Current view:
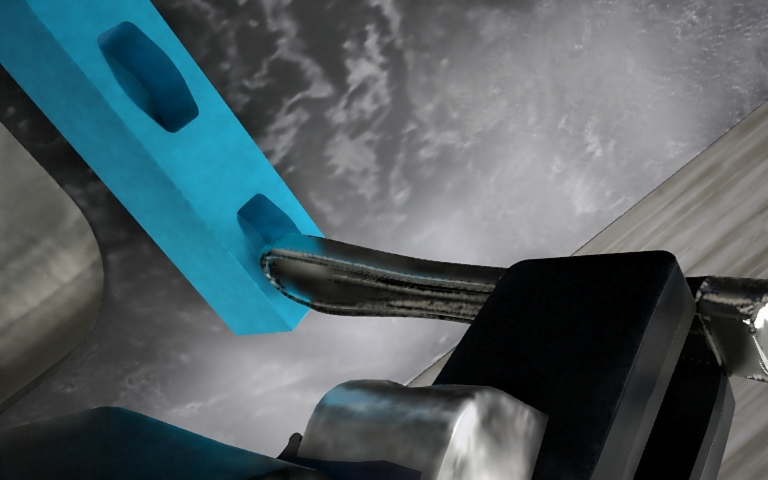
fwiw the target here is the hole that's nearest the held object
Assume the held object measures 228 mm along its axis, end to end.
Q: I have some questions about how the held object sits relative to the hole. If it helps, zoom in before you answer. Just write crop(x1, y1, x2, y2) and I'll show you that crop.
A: crop(60, 20, 490, 450)
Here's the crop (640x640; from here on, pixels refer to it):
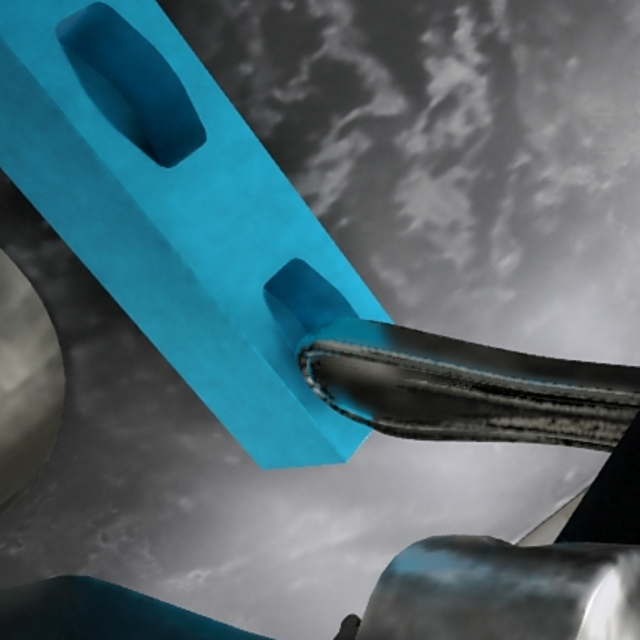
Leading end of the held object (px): (320, 371)
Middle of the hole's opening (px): (324, 330)
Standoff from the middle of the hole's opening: 2.7 mm
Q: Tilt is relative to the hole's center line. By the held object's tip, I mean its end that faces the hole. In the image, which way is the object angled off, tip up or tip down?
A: Tip up
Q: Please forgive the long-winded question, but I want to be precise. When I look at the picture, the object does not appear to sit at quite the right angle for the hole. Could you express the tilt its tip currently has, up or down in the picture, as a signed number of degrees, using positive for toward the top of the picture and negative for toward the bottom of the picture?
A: +8°
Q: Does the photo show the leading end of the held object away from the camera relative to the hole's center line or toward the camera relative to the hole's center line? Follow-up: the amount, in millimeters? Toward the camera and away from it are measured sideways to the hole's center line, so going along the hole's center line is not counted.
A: Toward, 4.6 mm
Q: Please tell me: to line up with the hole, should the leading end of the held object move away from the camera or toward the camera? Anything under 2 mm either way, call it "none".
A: Away
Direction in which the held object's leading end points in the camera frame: [-0.59, -0.02, 0.81]
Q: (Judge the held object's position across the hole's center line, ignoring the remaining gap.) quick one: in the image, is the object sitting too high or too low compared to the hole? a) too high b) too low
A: b
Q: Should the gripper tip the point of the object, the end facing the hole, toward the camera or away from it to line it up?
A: Toward the camera
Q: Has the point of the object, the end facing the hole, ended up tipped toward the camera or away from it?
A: Away from it
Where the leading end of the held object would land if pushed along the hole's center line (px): (312, 373)
